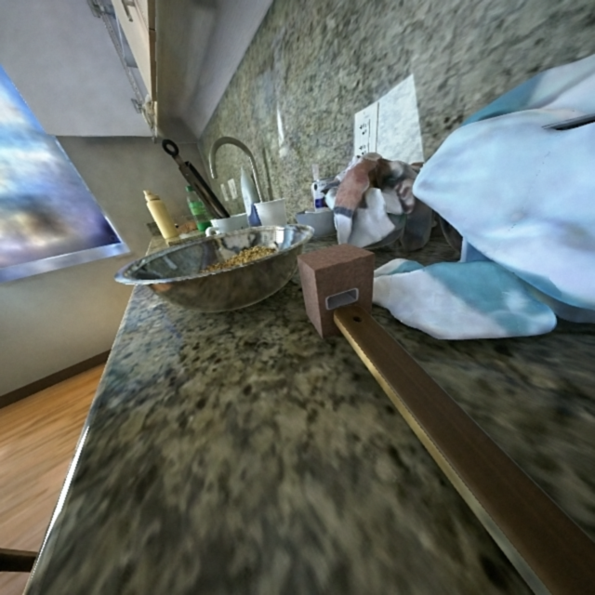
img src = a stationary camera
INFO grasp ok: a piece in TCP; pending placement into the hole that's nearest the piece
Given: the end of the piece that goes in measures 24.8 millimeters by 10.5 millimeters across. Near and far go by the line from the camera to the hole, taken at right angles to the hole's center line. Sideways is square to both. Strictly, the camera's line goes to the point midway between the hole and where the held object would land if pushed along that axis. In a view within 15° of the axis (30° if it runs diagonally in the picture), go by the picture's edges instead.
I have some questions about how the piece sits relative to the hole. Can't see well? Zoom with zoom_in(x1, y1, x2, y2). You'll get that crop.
zoom_in(290, 260, 440, 410)
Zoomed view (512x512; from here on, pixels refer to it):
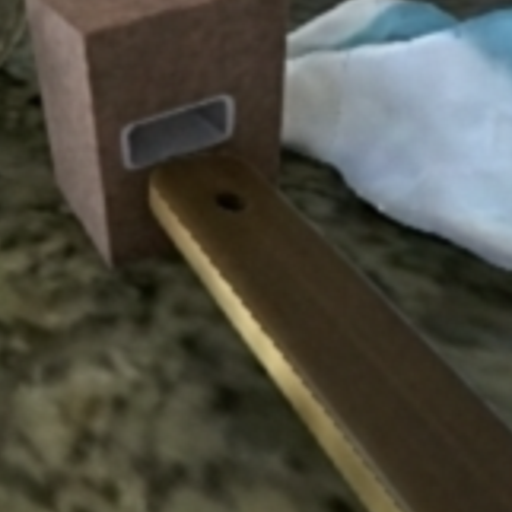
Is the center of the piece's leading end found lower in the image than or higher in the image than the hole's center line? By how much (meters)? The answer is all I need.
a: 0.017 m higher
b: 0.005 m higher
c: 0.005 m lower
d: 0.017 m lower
c
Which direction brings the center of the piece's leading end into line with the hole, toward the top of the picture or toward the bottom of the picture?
up
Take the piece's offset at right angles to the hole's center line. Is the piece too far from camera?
Yes
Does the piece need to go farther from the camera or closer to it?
Closer to the camera, by 8 mm.
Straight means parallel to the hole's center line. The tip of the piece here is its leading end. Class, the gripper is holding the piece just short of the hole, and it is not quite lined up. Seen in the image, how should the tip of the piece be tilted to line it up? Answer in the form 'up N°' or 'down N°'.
down 4°
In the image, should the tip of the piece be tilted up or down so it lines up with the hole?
down
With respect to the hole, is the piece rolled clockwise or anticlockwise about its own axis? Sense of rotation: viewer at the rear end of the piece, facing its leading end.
clockwise
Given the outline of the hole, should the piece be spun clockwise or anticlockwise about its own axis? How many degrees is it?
anticlockwise, 8 degrees
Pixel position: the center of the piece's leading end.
(185, 169)
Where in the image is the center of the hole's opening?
(178, 132)
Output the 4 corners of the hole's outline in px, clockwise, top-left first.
(127, 127), (227, 96), (227, 137), (130, 168)
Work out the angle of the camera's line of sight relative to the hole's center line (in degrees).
42 degrees
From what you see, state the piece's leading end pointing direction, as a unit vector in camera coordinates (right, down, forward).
[-0.24, -0.49, 0.83]
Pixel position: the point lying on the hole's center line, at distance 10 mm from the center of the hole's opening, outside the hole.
(201, 153)
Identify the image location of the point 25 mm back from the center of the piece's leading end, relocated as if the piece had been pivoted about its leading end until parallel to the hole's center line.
(248, 231)
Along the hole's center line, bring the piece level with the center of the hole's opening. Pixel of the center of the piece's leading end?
(181, 165)
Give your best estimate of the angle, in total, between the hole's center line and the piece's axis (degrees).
4 degrees
